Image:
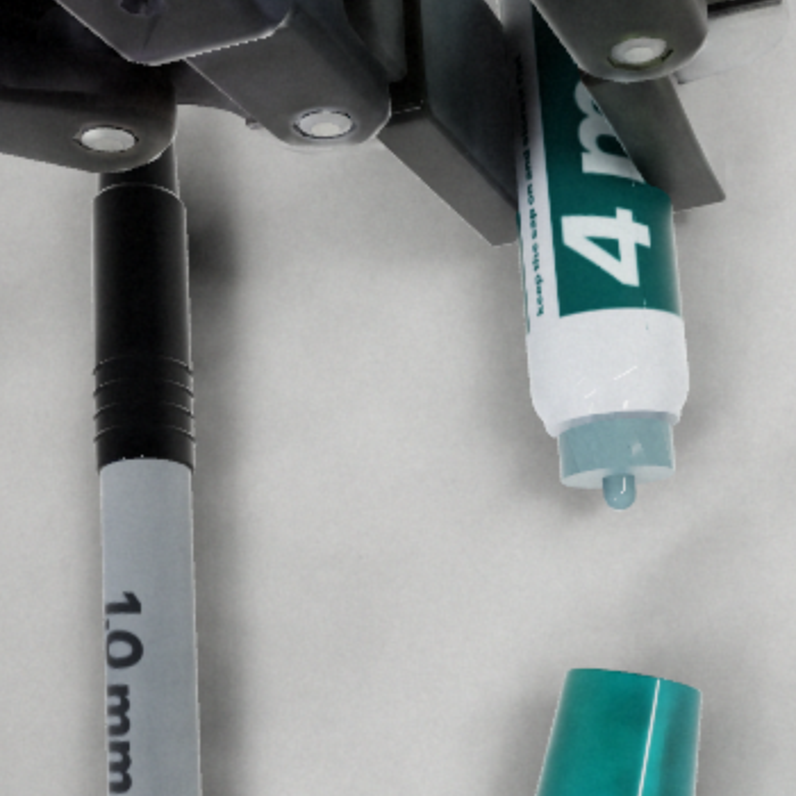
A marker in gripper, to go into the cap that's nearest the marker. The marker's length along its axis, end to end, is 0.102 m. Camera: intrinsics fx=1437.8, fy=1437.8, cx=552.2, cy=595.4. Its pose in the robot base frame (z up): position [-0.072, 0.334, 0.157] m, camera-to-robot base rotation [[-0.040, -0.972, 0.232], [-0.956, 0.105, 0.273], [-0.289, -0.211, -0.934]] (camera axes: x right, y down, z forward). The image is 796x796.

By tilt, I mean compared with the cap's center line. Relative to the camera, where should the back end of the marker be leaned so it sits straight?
Away from the camera
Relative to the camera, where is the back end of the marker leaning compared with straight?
Toward the camera
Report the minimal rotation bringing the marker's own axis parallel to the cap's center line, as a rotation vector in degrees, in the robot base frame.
[2, 8, -13]
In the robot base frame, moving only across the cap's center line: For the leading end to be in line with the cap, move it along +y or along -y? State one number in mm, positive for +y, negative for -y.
-4.1
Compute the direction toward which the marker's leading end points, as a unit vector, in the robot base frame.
[-0.99, -0.01, -0.14]
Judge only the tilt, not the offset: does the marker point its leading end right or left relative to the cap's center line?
right
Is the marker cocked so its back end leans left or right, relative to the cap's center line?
left
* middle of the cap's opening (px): (633, 681)
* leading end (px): (621, 510)
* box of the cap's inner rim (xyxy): [571, 668, 695, 693]
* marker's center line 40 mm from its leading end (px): (589, 158)
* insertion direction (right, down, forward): [-0.16, 0.97, -0.17]
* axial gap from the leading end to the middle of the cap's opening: 18.4 mm
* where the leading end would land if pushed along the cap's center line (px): (594, 675)
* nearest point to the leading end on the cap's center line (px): (659, 515)
